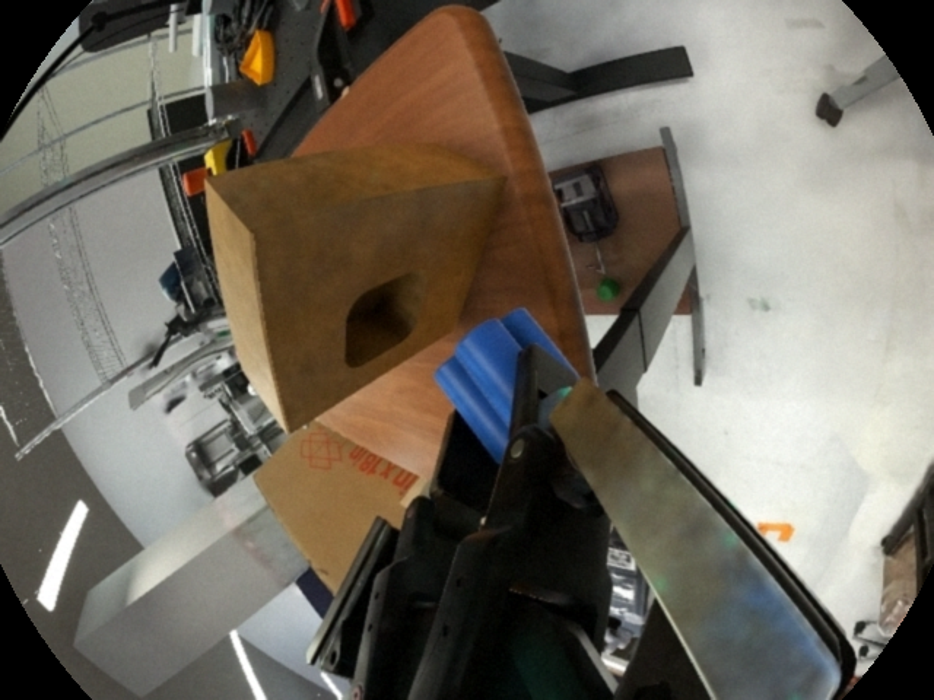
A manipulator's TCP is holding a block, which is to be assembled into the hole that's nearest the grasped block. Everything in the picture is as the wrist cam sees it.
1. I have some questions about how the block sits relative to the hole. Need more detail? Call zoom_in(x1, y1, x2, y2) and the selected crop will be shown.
zoom_in(280, 150, 590, 460)
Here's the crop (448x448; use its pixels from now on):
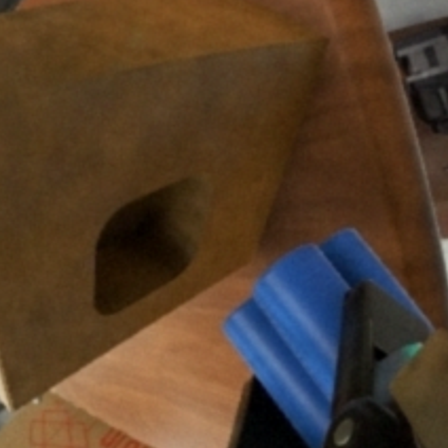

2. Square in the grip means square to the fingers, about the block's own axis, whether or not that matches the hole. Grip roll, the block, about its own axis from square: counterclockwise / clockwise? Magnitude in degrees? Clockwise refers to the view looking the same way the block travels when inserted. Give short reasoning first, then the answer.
Across its leading end, its midline runs from [256, 314] to [325, 235]
Square in the fingers, that would run from [249, 317] to [332, 233]
So it's rolled about 10° counterclockwise
So: counterclockwise, 10°

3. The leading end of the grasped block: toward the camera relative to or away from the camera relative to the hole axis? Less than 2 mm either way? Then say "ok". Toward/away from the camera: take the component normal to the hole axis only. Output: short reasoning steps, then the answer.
Leading end at [288, 278], hole at [154, 246]
Gap along the axis ≈ 33.6 mm
Pushed straight in, it lands at [197, 206]
Its miss has a component of 7.2 px away from the camera
Scale that way ≈ 1.81 px/mm
Offset = 7.2 / 1.81 = 4.0 mm
So: away

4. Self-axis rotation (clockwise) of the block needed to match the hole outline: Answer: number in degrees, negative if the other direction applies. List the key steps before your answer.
Across its leading end, its midline runs from [256, 314] to [325, 235]
Matched to the hole, that would run from [260, 312] to [321, 237]
So it's rolled about 5° clockwise
So: -5

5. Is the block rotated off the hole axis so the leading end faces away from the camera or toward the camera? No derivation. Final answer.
toward

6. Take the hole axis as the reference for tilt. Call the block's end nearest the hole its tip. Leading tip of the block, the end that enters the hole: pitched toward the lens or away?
Toward the lens

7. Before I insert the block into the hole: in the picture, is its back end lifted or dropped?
Dropped

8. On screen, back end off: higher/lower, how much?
Lower, 13°

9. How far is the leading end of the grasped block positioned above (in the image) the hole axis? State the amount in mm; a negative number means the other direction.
+16.0

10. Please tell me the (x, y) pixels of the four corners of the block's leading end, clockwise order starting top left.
[276, 254], [364, 220], [295, 294], [210, 337]

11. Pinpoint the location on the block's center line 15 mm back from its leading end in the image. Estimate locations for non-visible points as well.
[324, 325]

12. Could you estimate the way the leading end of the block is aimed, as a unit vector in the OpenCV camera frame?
[-0.59, -0.78, 0.22]
